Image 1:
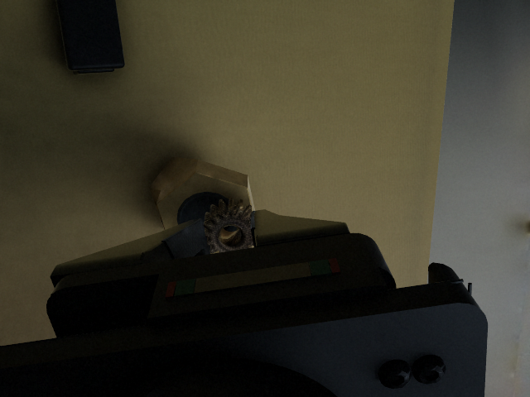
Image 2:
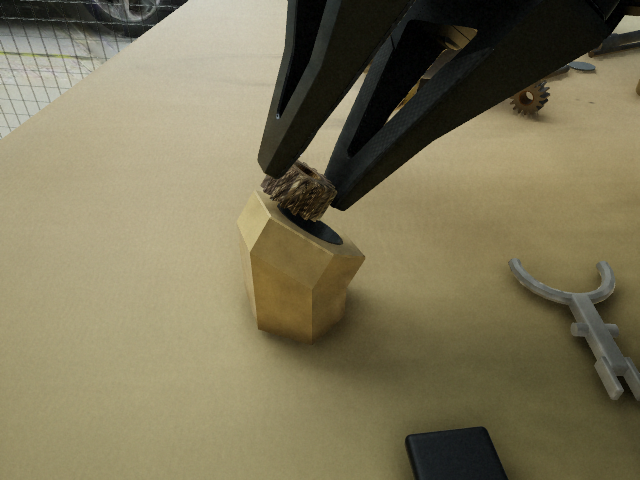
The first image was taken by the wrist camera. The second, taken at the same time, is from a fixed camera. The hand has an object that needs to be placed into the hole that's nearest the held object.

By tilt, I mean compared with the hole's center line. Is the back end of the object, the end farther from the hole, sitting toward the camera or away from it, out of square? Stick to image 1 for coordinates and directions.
Toward the camera
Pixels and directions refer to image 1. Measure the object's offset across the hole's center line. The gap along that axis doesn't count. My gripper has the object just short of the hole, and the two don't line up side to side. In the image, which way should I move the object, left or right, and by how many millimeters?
Left, 9.1 mm
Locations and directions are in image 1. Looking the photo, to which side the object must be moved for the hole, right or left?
Left
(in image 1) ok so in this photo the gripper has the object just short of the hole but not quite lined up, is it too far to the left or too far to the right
too far to the right
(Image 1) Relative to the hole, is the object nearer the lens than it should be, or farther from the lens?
Nearer
